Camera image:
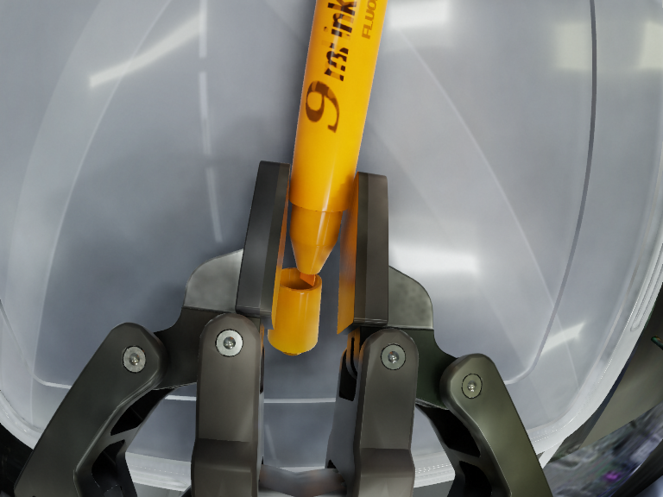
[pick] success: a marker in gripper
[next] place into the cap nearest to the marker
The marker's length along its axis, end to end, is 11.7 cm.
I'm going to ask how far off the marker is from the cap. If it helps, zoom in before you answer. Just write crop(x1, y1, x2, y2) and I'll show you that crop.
crop(240, 170, 410, 340)
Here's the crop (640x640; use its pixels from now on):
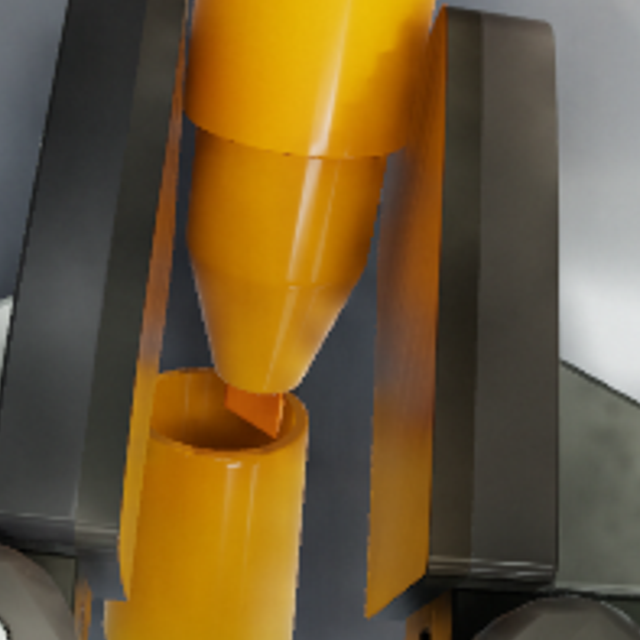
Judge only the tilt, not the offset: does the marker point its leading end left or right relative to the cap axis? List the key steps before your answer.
Leading end at (257, 429)
30 mm back along its center line: (311, 71)
If it were straight, that would be at (299, 69)
The difference has a component of 11.8 px right
At about 13.85 px/mm, that's 11.8 / 13.85 = 0.9 mm
Its tail end leans asin(0.9 / 30) = 2° that way, so its leading end points left
=> Left
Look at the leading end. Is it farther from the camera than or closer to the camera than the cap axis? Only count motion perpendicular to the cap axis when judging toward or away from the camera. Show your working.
Leading end at (257, 429), cap at (217, 409)
Gap along the axis ≈ 2.2 mm
Pushed straight in, it lands at (254, 452)
Its miss has a component of 38.5 px closer to the camera
Scale that way ≈ 5.97 px/mm
Offset = 38.5 / 5.97 = 6.4 mm
=> Closer
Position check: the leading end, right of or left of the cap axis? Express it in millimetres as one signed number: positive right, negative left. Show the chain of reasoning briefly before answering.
Leading end at (257, 429), cap at (217, 409)
Gap along the axis ≈ 2.2 mm
Pushed straight in, it lands at (254, 452)
Its miss has a component of 41.0 px right
Scale that way ≈ 11.83 px/mm
Offset = 41.0 / 11.83 = 3.5 mm
=> 3.5
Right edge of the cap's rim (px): (296, 417)
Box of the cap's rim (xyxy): [139, 372, 295, 450]
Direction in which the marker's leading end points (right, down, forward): [-0.16, 0.90, 0.40]
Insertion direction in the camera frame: [-0.13, 0.91, 0.40]
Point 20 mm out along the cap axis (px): (239, 192)
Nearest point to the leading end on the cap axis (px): (219, 387)
